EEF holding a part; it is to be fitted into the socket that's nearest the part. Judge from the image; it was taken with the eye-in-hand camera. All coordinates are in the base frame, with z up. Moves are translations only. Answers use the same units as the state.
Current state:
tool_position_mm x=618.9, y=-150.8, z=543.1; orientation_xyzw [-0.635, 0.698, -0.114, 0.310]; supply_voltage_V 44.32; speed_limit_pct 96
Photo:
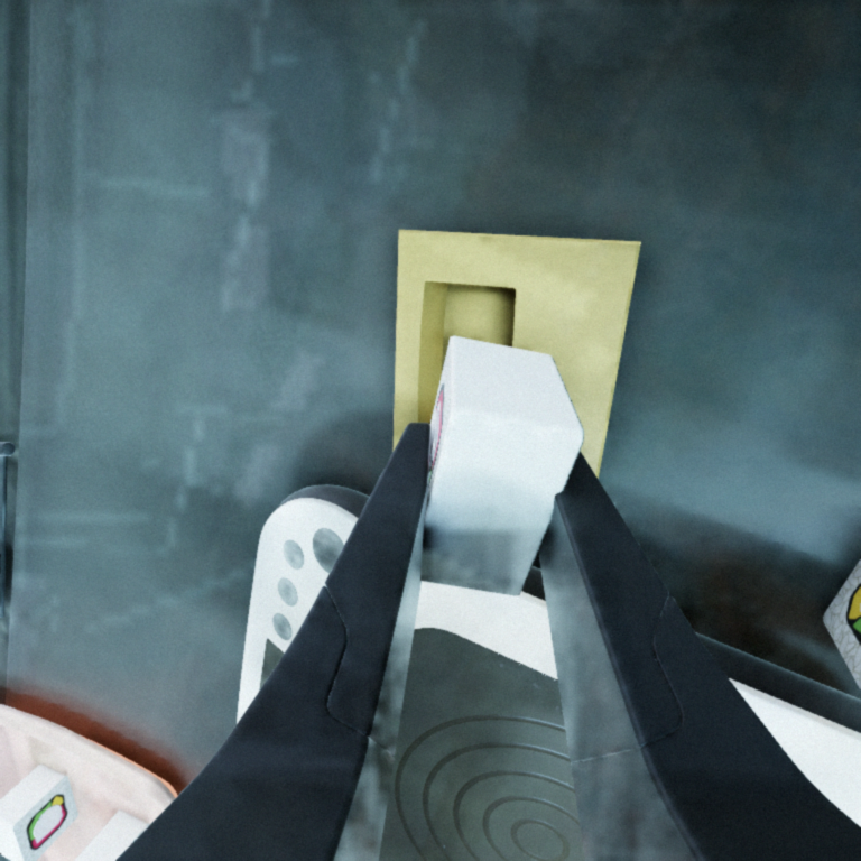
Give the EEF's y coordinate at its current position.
-150.8
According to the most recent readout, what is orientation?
[-0.635, 0.698, -0.114, 0.310]
